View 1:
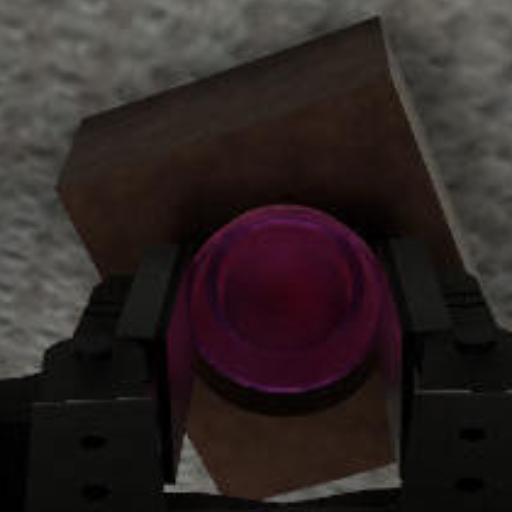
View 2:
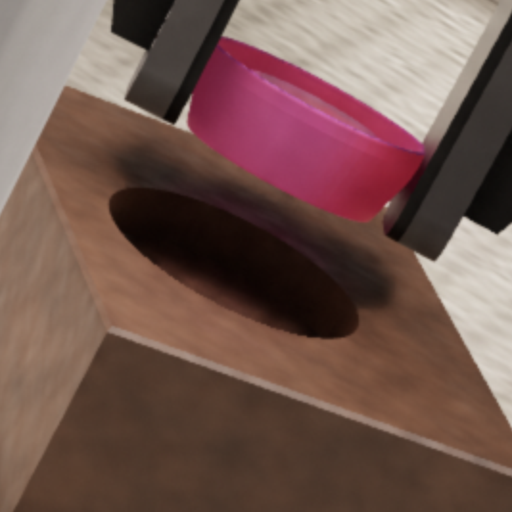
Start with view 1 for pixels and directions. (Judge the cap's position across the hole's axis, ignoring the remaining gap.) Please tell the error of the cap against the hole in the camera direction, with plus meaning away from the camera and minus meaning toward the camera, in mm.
-17.8 mm
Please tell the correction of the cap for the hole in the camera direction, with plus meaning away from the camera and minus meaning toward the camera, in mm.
+17.8 mm
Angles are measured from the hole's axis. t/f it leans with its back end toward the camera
true
